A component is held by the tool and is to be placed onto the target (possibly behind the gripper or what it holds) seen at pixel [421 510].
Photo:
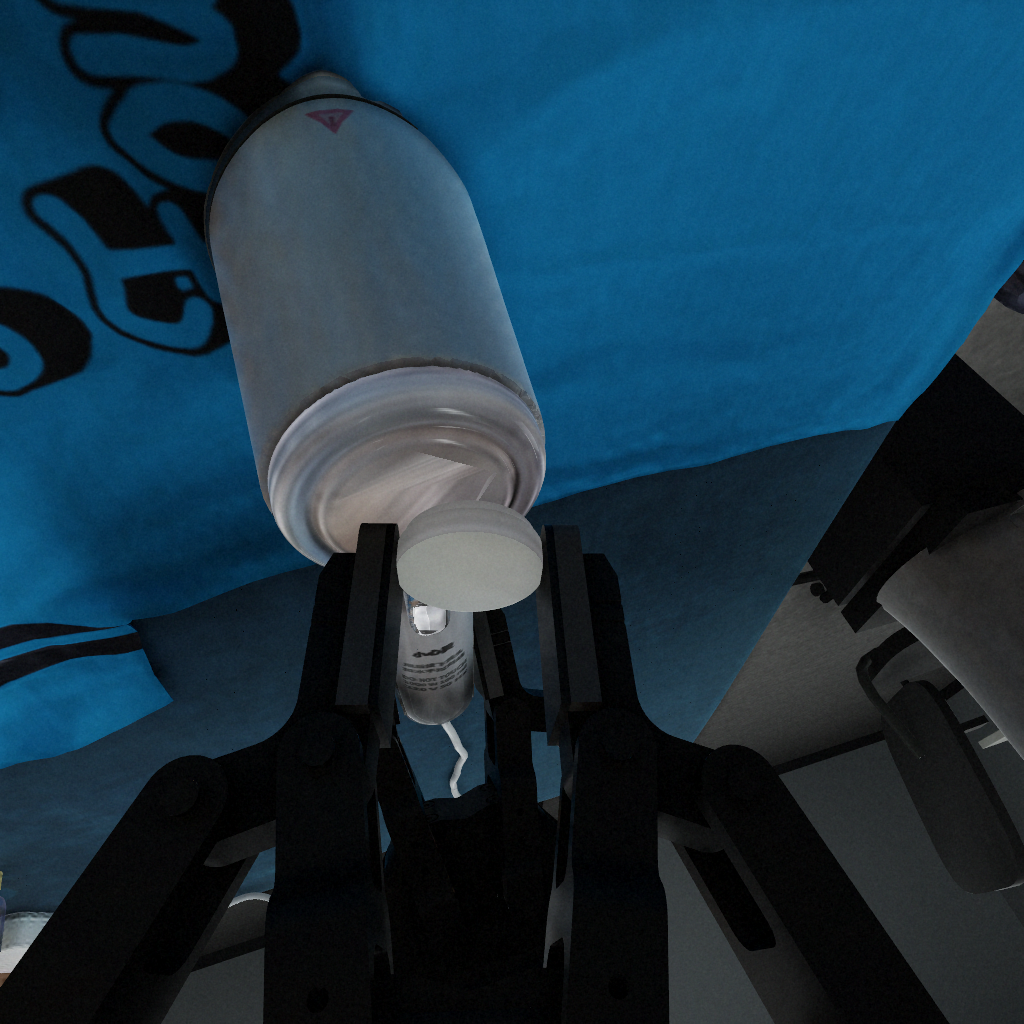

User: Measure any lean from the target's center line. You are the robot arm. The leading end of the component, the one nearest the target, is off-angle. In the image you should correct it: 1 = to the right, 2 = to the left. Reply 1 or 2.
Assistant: 2
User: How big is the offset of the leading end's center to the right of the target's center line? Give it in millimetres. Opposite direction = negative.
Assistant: 7.7
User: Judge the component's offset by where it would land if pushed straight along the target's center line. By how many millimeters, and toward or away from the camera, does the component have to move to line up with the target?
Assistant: 8.8 mm toward the camera.
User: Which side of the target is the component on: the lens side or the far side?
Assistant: the far side
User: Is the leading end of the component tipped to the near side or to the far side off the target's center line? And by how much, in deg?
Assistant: far side, 2 degrees
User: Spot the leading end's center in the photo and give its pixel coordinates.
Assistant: (470, 541)
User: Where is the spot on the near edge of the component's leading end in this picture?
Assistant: (460, 500)
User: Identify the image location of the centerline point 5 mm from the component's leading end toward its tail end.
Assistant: (470, 561)
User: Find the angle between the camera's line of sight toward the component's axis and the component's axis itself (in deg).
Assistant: 55 degrees
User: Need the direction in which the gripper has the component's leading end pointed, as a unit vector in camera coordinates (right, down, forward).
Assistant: [-0.04, -0.79, 0.62]
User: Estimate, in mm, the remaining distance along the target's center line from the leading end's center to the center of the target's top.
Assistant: 4.6 mm
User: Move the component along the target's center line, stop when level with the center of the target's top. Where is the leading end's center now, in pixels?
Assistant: (464, 524)
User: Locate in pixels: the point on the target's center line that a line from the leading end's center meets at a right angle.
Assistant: (426, 528)
